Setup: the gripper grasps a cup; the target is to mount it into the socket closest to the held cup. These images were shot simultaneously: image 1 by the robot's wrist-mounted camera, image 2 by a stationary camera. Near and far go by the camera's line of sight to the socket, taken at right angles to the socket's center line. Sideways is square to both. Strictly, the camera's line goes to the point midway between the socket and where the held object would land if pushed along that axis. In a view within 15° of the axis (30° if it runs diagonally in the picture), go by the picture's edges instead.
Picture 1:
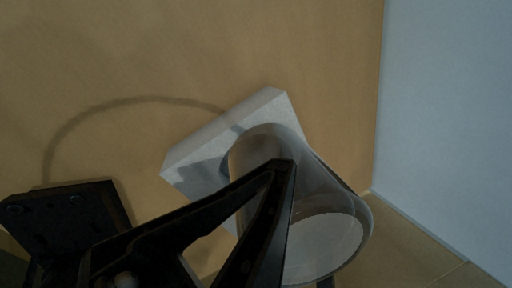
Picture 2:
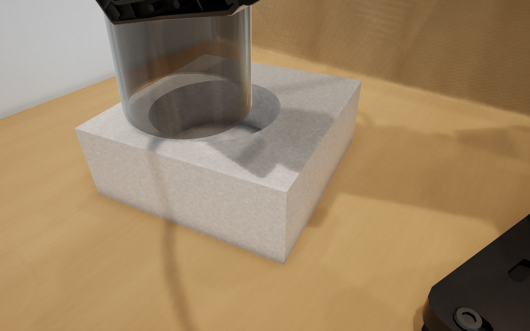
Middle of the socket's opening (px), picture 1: (258, 170)
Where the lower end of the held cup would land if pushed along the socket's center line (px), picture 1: (265, 157)
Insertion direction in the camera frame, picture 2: [0.01, 0.81, 0.59]
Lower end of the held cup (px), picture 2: (189, 101)
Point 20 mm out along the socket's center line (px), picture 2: (212, 74)
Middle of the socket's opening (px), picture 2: (215, 106)

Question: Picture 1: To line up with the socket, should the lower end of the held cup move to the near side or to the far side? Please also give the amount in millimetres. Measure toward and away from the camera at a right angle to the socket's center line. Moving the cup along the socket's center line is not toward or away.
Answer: 8.2 mm to the far side
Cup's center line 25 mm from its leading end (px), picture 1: (275, 175)
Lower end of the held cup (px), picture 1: (267, 159)

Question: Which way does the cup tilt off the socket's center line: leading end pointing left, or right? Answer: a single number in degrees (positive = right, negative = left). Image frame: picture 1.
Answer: 5

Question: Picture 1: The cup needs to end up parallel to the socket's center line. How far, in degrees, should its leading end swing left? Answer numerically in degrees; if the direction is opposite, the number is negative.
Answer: 5
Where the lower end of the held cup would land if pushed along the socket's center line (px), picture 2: (190, 108)
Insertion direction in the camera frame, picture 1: [-0.29, -0.41, 0.86]
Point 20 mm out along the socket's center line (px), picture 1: (265, 182)
